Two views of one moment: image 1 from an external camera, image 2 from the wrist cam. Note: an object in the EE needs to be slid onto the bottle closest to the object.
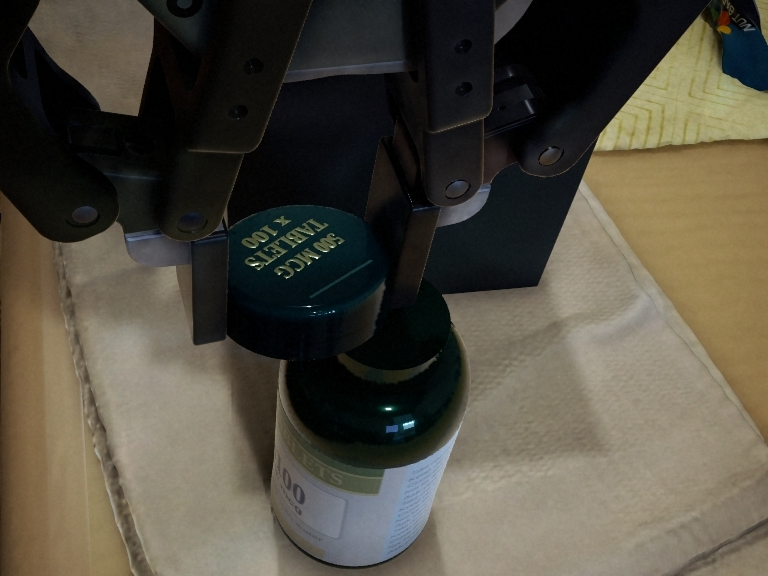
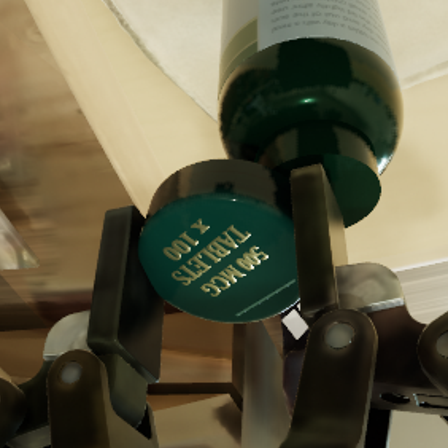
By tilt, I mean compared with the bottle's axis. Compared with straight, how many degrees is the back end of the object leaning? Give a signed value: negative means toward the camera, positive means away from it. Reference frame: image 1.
+12°

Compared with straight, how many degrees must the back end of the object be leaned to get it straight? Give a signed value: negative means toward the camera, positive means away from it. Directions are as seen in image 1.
-12°

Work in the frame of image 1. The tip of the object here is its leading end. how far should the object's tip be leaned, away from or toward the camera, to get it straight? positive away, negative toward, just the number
+12°

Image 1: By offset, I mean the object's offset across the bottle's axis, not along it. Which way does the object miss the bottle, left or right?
left

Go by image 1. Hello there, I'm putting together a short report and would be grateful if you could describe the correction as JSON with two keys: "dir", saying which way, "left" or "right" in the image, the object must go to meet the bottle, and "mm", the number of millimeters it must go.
{"dir": "right", "mm": 20.2}

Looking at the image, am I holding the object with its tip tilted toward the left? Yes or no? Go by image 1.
No

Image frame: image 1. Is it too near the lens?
Yes

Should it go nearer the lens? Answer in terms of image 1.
No

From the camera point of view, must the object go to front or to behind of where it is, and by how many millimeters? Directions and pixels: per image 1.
To behind, 4.4 mm
